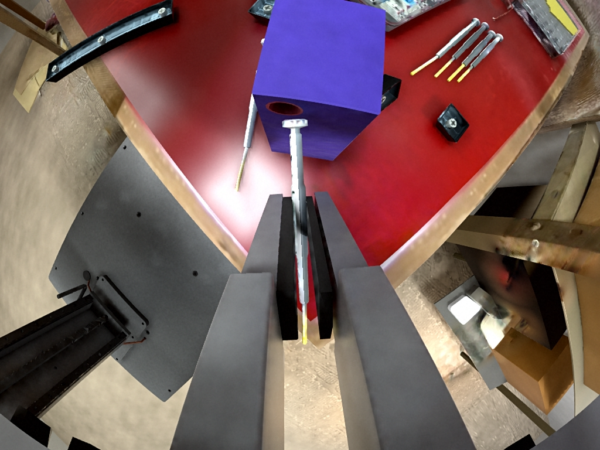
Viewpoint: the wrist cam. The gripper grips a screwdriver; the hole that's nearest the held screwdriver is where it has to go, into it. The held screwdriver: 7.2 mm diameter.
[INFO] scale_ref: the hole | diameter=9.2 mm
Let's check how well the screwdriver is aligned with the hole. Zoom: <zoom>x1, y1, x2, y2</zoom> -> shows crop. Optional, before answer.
<zoom>230, 80, 370, 220</zoom>
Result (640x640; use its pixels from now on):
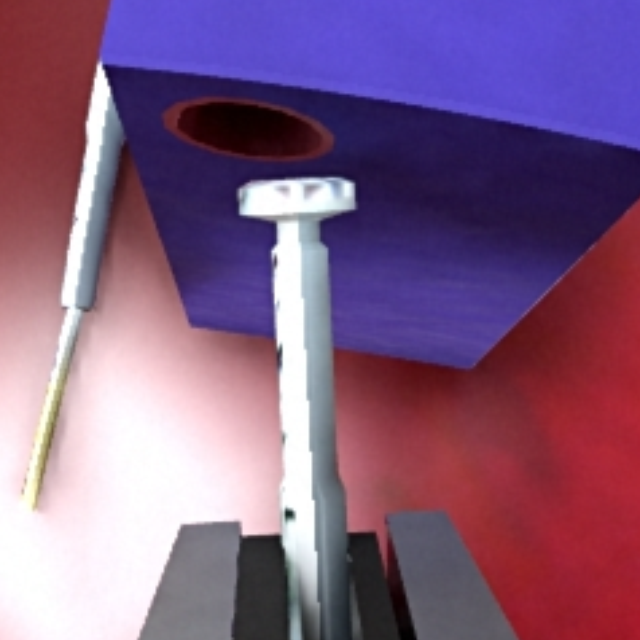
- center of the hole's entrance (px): (248, 131)
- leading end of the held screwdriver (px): (295, 179)
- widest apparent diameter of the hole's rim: 148 px
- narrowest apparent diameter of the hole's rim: 50 px
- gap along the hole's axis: 2.7 mm
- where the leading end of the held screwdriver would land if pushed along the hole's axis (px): (302, 139)
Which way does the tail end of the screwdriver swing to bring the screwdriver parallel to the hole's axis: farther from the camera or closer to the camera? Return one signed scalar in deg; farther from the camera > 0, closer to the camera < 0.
-18
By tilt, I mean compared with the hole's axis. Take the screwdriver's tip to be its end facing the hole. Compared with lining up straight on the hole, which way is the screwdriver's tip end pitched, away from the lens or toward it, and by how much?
Toward the lens, 18°
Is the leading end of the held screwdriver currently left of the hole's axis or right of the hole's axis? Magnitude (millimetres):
3.4 mm right
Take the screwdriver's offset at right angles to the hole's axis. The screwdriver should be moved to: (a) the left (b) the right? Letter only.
a
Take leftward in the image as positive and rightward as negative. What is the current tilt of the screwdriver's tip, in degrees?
12°
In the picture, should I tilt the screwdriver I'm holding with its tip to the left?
No
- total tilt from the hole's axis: 22°
